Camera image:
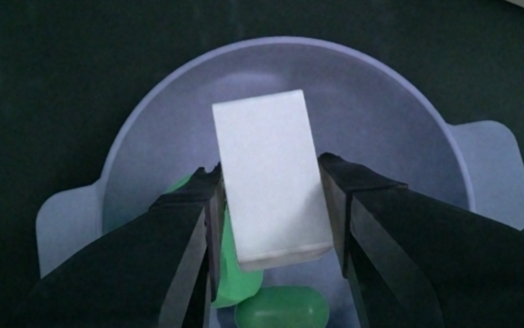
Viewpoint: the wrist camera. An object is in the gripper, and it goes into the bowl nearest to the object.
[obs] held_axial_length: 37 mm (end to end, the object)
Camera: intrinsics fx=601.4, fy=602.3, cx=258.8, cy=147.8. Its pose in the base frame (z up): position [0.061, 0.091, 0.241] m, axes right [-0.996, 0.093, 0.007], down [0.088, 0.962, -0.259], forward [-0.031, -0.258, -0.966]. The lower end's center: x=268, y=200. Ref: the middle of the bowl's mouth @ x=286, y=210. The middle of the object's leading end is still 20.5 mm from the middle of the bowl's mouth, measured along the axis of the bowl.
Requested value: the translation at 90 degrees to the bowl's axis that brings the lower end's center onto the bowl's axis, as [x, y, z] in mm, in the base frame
[-6.1, -0.1, 0.0]
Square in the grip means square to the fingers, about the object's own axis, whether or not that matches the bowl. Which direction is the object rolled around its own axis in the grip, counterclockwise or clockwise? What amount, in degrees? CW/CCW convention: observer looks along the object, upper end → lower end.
Counterclockwise, 6.5°
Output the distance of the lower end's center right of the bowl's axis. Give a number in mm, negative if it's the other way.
-6.1
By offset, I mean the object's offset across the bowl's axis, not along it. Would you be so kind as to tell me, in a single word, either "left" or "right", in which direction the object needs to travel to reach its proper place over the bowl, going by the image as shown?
right
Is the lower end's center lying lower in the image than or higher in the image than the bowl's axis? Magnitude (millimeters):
Lower, 0.6 mm
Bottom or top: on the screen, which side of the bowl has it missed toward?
bottom
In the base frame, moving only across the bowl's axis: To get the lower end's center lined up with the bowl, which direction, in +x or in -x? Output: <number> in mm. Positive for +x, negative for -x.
-6.1
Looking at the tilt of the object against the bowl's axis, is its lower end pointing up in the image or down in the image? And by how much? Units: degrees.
Up, 0.1°
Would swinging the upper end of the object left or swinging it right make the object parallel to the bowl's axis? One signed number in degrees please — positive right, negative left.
+0.4
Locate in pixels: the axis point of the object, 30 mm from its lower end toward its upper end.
x=270, y=178
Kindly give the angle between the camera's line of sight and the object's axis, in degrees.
10.0°
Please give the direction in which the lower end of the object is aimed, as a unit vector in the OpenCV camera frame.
[0.00, 0.26, 0.97]
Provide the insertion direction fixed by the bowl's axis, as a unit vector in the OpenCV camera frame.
[-0.01, 0.26, 0.97]
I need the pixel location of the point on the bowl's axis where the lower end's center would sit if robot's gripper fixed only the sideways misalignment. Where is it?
x=290, y=198
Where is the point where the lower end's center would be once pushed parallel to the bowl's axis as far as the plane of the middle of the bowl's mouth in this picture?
x=266, y=212
